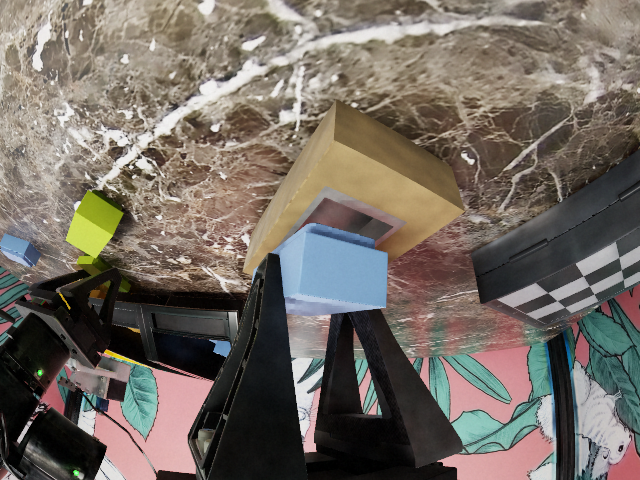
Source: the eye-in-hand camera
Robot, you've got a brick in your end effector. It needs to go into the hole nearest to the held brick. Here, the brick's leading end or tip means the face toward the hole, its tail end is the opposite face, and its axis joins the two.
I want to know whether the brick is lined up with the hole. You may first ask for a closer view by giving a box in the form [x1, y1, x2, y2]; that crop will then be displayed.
[140, 40, 490, 390]
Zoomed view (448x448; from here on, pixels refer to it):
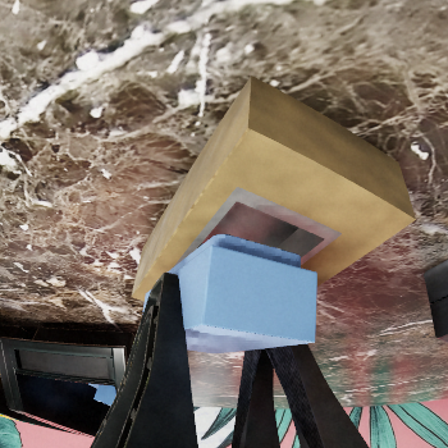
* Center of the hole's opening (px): (234, 267)
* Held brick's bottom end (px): (217, 270)
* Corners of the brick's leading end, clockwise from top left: (154, 281), (218, 230), (305, 255), (217, 294)
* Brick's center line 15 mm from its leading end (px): (213, 316)
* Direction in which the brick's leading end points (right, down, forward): [0.09, -0.94, 0.34]
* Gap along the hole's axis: 13.2 mm
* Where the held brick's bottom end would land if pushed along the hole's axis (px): (221, 237)
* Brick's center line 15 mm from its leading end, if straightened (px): (213, 312)
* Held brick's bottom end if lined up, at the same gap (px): (232, 297)
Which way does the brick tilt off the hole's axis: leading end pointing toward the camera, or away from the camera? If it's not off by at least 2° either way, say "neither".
Toward
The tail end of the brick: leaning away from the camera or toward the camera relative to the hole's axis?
Away
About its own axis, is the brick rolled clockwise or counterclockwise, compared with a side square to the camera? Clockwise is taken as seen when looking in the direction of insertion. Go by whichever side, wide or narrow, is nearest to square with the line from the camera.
Clockwise
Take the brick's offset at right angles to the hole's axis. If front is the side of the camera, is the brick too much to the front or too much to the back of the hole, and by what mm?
Too much to the front, 17.9 mm.
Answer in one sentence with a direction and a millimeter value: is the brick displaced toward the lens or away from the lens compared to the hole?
It is displaced 17.9 mm toward the lens.
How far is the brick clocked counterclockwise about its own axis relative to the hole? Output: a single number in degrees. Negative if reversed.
+0.3
